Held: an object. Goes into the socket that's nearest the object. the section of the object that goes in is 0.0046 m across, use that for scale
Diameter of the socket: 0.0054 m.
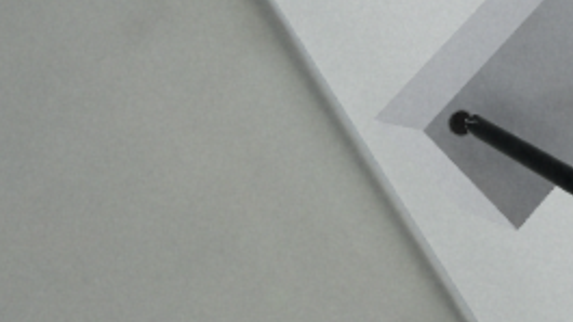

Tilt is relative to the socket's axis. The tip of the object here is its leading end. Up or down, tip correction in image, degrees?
Down 10°

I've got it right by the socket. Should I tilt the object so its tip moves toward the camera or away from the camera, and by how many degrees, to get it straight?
Tip away from the camera, 5°

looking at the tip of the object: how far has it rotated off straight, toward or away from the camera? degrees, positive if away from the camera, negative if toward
-5°

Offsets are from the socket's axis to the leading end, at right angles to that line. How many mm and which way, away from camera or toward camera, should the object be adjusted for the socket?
3.1 mm away from the camera.

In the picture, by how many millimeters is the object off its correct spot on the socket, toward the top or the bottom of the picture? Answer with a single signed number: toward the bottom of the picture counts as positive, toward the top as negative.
-0.8 mm
